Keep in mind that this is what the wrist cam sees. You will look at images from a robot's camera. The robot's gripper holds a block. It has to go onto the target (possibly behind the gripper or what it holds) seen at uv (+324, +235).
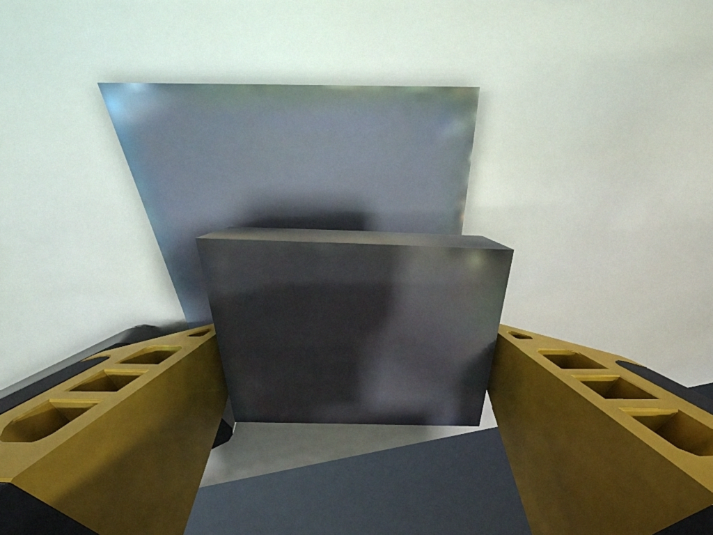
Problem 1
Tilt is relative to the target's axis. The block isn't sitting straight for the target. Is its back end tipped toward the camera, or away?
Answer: Toward
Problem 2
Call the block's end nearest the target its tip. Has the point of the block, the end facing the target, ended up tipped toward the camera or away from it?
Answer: Away from it
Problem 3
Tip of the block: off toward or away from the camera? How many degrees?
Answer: Away, 6°
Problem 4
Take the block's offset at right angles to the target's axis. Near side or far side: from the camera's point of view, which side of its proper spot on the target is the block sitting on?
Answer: Far side
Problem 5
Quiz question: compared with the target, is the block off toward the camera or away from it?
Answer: Away from it
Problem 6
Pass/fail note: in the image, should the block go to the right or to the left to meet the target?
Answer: To the left
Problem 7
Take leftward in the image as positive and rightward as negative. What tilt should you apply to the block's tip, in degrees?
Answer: 9°
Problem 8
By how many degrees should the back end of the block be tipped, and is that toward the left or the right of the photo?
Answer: 9°, toward the right.
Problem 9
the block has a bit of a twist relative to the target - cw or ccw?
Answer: cw
